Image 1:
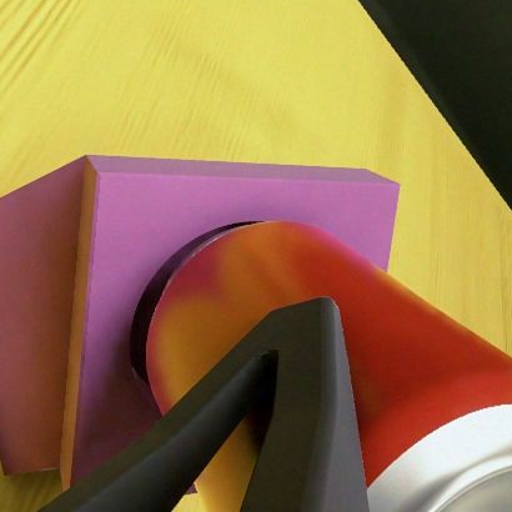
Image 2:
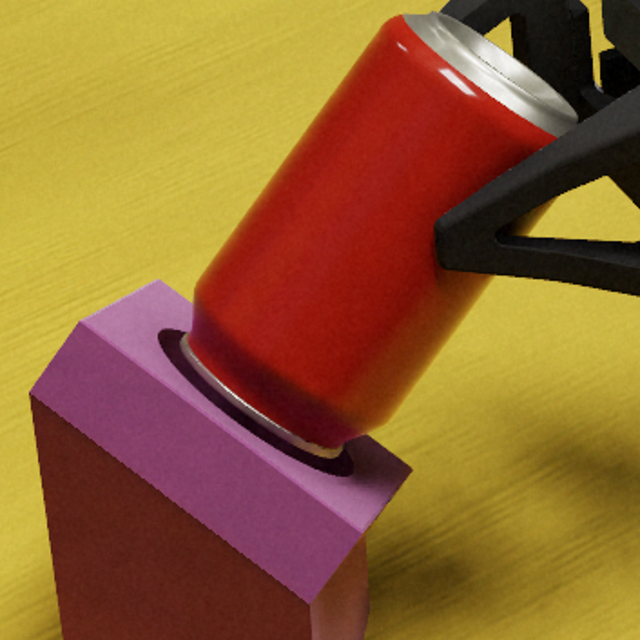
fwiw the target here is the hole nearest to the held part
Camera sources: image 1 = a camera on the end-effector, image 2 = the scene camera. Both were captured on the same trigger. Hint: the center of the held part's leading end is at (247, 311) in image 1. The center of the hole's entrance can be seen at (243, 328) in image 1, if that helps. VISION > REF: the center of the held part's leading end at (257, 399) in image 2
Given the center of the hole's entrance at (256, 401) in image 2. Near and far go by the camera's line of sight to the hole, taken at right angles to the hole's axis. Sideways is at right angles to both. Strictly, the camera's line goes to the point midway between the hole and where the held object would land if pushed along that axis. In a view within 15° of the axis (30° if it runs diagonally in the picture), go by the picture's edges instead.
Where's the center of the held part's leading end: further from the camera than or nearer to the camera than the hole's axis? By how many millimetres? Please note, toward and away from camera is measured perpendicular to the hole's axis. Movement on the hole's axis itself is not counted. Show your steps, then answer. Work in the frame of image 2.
Image 2: leading end at (257, 399), hole at (256, 401)
Image 1: leading end at (247, 311), hole at (243, 328)
Let g be the gap along the axis, d the offset away from image 2's camera, and s the offset to the right in image 2
s ≈ 0.0 mm
In image 2 it looks 0.8 mm out along the axis: 0.97 g + 0.23 d = 0.8
In image 1 it looks 3.9 mm across the axis (right is positive): -0.61 d - 0.79 s = 3.9
Solving: g = 2.3 mm, d = -6.4 mm
=> nearer, 6.4 mm
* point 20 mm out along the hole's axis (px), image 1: (267, 358)
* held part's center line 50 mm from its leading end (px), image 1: (318, 395)
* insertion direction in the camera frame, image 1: [-0.45, -0.19, 0.88]
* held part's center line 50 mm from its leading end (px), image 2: (363, 255)
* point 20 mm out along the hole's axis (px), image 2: (297, 344)
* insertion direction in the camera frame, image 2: [-0.56, 0.80, 0.23]
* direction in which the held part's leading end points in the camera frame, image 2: [-0.56, 0.80, 0.22]
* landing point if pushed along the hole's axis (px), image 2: (253, 406)
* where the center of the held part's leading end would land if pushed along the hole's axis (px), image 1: (245, 308)

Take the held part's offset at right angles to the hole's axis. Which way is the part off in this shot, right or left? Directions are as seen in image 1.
It's off to the right.

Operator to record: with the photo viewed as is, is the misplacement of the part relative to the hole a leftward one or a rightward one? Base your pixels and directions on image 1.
Rightward

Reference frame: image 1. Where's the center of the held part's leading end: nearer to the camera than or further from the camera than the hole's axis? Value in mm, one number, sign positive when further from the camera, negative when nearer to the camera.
-5.0
